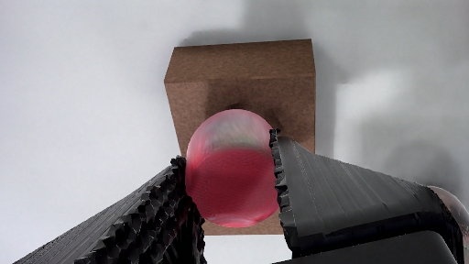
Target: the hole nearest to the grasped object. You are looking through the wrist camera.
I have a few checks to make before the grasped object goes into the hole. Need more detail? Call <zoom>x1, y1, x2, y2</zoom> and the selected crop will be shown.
<zoom>100, 0, 330, 230</zoom>
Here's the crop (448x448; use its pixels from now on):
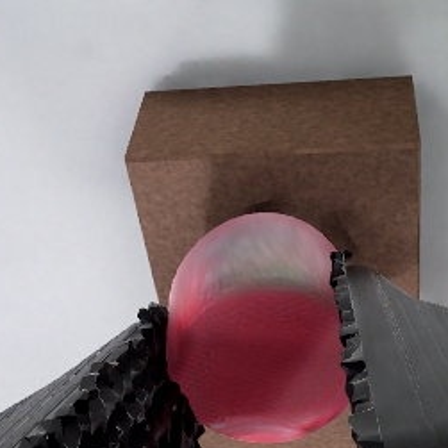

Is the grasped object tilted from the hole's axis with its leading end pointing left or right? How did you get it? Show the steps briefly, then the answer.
Leading end at (260, 302)
10 mm back along its center line: (265, 350)
If it were straight, that would be at (255, 349)
The difference has a component of 9.2 px right
At about 6.9 px/mm, that's 9.2 / 6.9 = 1.3 mm
Its rear end leans asin(1.3 / 10) = 7° that way, so its leading end points left
So: Left

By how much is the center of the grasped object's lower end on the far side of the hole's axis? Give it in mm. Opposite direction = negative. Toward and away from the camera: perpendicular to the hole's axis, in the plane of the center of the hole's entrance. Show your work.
Leading end at (260, 302), hole at (279, 285)
Gap along the axis ≈ 14.3 mm
Pushed straight in, it lands at (265, 243)
Its miss has a component of 40.2 px closer to the camera
Scale that way ≈ 4.5 px/mm
Offset = 40.2 / 4.5 = 8.9 mm
So: -8.9

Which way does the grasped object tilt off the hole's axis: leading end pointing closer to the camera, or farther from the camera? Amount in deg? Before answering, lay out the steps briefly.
If it were straight, the grasped object would be seen about 43° from end-on
It's seen about 44° from end-on
Its rear end leans 44 - 43 = 1° farther from the camera, so its leading end points closer to the camera
So: 1 degree closer

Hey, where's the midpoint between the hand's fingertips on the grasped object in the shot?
(264, 320)

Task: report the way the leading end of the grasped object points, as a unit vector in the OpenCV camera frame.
[-0.07, -0.65, 0.75]

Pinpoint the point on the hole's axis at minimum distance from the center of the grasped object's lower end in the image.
(275, 344)
